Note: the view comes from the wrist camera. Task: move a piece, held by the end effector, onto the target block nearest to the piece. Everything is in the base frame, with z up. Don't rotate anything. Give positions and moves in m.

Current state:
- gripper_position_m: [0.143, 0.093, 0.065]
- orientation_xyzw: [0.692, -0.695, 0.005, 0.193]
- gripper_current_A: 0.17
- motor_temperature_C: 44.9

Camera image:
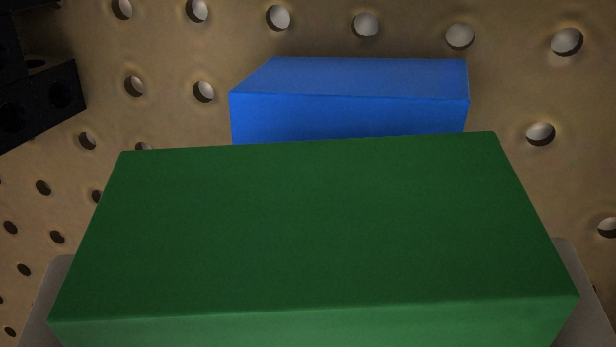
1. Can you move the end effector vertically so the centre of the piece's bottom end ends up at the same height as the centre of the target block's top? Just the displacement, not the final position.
[0.000, 0.000, -0.025]
